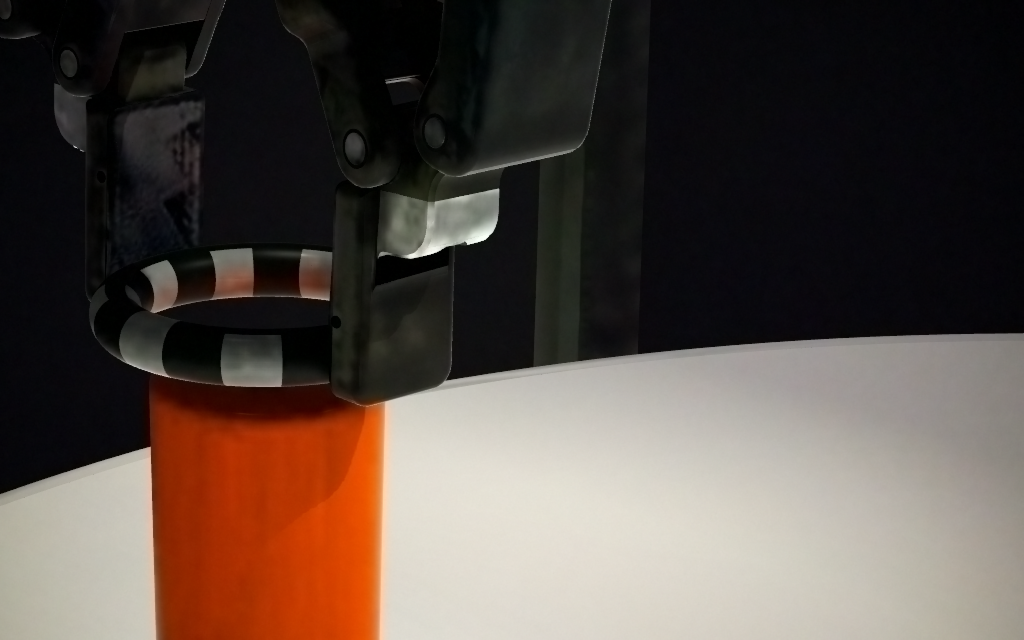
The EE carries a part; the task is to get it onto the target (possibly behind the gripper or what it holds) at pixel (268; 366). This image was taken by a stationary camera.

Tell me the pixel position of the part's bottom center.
(267, 339)

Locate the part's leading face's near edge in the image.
(267, 391)

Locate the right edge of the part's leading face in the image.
(436, 338)

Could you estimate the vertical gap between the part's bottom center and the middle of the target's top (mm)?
5 mm

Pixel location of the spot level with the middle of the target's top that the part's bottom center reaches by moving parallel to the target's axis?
(267, 367)

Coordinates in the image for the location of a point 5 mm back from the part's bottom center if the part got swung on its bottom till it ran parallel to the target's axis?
(266, 311)

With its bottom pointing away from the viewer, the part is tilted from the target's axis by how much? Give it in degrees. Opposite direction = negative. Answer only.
-4

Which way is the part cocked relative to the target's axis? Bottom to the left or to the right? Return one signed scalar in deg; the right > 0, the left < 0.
0

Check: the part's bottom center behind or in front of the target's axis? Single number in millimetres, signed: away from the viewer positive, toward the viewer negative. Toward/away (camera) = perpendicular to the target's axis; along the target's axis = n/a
-1
